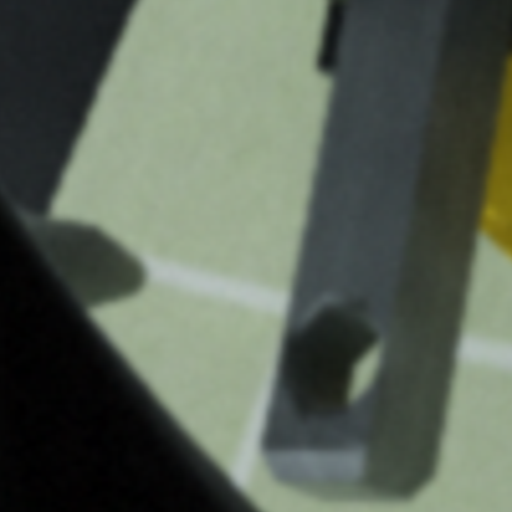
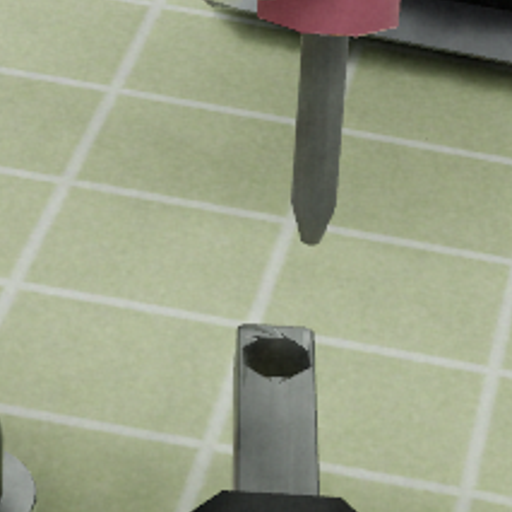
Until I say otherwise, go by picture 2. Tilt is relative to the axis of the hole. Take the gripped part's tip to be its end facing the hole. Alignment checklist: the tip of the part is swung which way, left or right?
right
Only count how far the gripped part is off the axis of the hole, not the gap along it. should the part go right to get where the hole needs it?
no
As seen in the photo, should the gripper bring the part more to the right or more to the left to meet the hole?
It should bring it more to the left.
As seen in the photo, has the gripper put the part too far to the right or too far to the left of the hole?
It has put it too far to the right.
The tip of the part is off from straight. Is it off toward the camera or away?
toward
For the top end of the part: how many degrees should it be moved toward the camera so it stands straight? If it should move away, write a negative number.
+12°
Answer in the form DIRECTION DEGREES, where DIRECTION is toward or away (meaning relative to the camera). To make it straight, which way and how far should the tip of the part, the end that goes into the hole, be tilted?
away 12
